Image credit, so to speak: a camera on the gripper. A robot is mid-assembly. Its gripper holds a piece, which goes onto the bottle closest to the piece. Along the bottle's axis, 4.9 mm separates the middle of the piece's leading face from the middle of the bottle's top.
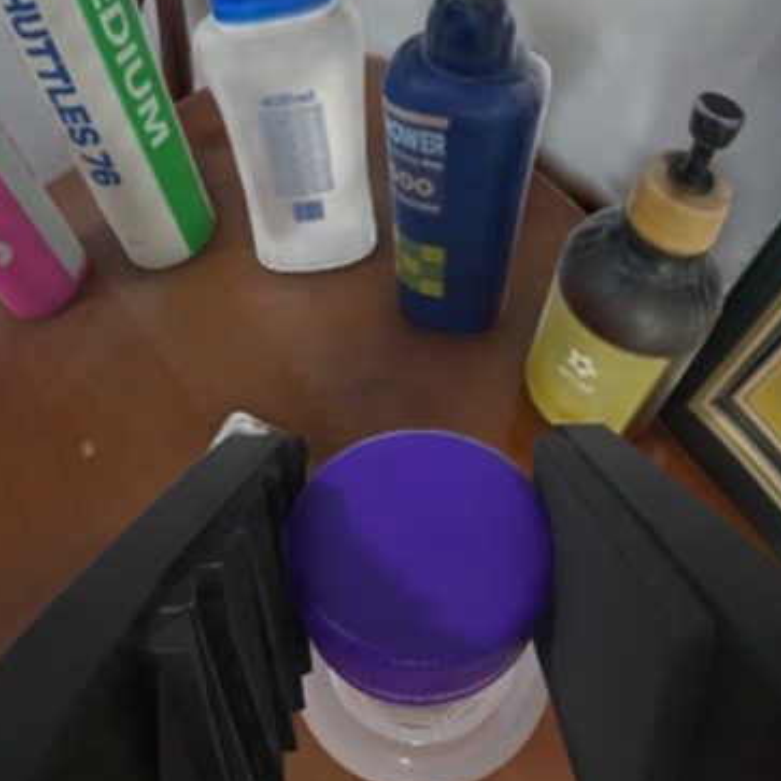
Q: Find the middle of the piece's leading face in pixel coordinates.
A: (420, 596)

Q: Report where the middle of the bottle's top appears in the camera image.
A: (418, 639)

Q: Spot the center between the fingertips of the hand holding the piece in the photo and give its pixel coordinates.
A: (418, 536)

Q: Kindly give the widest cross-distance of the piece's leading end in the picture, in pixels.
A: 230 px

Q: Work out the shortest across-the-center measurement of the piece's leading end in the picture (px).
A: 208 px

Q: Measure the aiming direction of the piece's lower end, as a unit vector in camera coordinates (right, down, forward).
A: [-0.01, 0.53, 0.85]

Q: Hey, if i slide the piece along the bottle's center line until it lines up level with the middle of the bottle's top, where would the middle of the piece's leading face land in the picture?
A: (420, 602)

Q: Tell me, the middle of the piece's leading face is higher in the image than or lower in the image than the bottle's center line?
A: Higher

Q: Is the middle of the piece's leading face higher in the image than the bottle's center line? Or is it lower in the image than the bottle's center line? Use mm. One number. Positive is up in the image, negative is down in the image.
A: +5.1

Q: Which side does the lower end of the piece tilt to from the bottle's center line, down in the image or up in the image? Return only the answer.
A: Down
